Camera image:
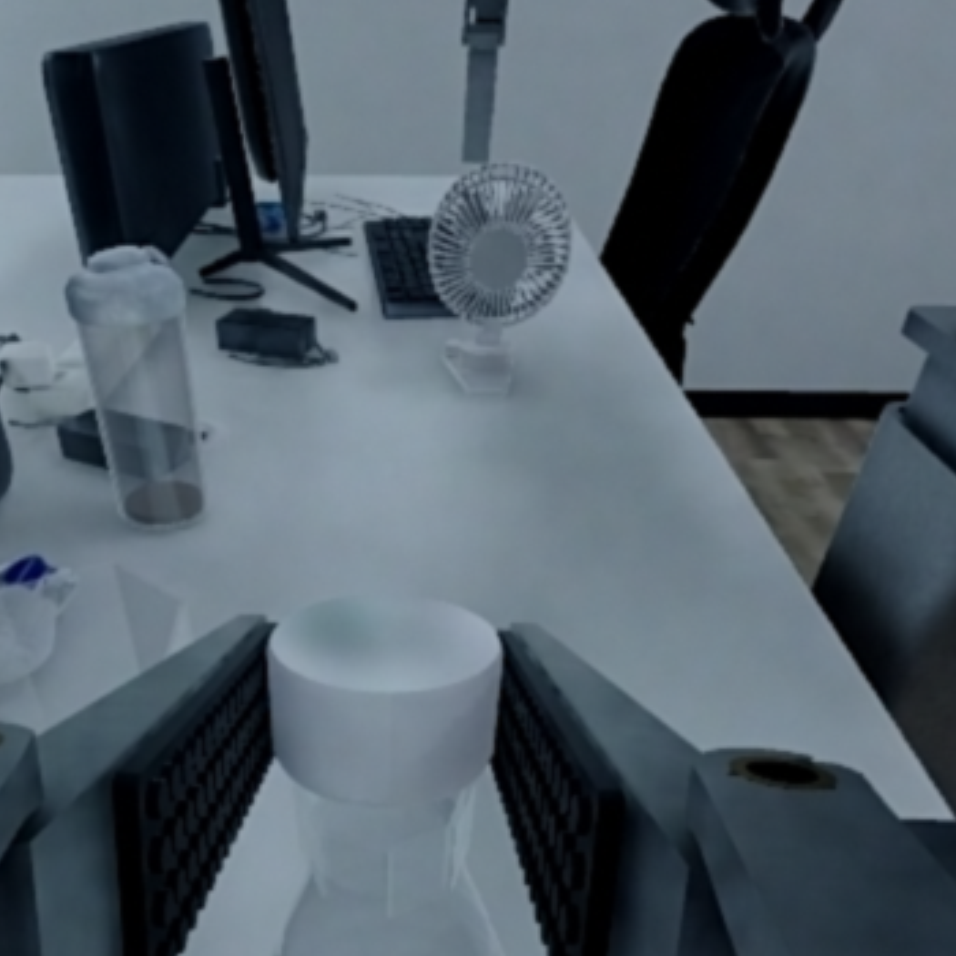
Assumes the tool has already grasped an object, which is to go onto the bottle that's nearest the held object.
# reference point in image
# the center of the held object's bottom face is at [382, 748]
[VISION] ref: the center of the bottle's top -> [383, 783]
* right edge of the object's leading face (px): [490, 750]
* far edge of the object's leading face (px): [382, 697]
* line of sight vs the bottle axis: 44°
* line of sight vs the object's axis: 58°
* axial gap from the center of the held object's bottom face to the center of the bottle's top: 4.4 mm
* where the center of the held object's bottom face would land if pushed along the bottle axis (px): [382, 769]
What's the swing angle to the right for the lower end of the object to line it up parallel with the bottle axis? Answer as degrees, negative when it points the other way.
1
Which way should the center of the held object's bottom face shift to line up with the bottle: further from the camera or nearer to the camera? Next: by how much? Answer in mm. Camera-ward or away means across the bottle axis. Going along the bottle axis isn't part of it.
nearer, 3.0 mm
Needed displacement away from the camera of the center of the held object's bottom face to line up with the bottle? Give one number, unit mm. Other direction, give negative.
-3.0
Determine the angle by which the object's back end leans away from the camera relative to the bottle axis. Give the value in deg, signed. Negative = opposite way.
11
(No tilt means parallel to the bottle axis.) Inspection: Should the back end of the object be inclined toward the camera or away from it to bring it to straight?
The back end should be inclined 11° toward the camera.
